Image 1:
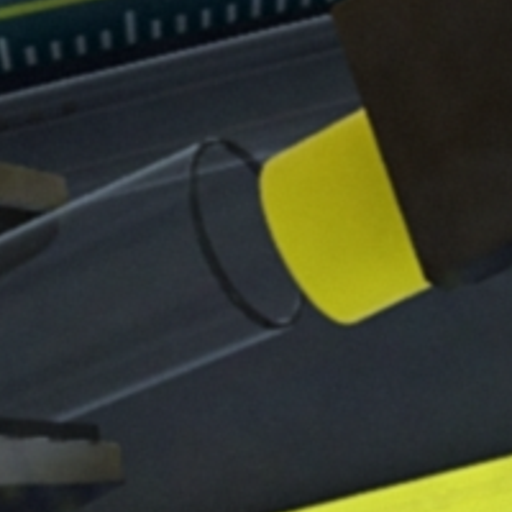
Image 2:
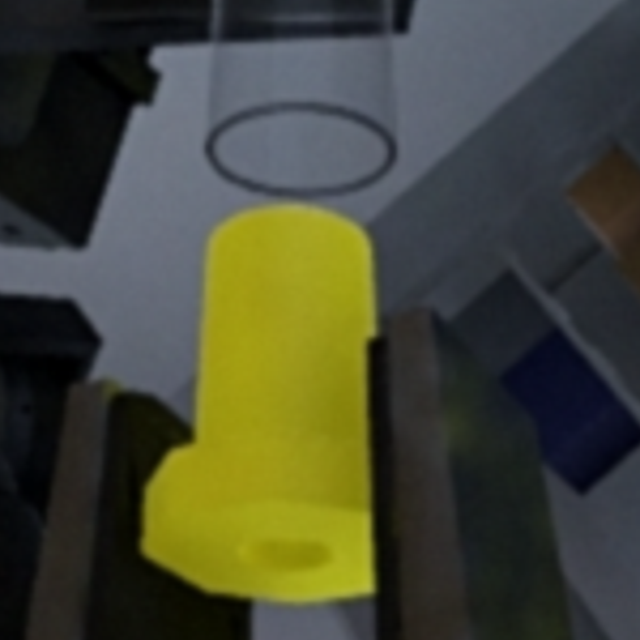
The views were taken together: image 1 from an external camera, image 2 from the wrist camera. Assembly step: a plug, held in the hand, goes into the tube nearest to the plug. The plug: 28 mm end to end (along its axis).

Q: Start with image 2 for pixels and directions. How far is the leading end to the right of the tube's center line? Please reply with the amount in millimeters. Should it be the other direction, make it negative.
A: -1.0
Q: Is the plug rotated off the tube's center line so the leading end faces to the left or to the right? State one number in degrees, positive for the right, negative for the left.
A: 0
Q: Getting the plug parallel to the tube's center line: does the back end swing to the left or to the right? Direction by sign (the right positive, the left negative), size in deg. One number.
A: 0
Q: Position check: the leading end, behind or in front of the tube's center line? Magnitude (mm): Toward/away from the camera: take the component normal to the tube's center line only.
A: 5.6 mm behind
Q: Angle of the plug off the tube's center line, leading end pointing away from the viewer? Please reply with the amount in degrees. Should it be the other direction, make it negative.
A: +6
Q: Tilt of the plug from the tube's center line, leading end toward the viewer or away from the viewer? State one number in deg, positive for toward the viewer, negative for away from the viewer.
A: -6
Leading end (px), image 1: (308, 242)
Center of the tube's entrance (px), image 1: (252, 232)
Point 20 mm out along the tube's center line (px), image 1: (443, 149)
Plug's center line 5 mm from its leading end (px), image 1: (357, 217)
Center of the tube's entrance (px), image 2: (300, 156)
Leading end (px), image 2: (289, 247)
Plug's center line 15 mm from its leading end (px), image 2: (287, 396)
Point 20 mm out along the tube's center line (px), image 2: (298, 360)
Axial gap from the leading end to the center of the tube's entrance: 7.0 mm
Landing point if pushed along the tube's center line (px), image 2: (290, 182)
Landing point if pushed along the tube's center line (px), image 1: (242, 270)
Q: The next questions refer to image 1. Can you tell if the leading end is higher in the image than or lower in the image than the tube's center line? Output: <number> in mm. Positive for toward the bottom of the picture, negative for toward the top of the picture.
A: +2.8
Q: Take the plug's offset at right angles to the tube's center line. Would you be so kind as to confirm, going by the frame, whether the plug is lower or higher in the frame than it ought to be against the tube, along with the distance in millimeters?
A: Lower, 2.8 mm
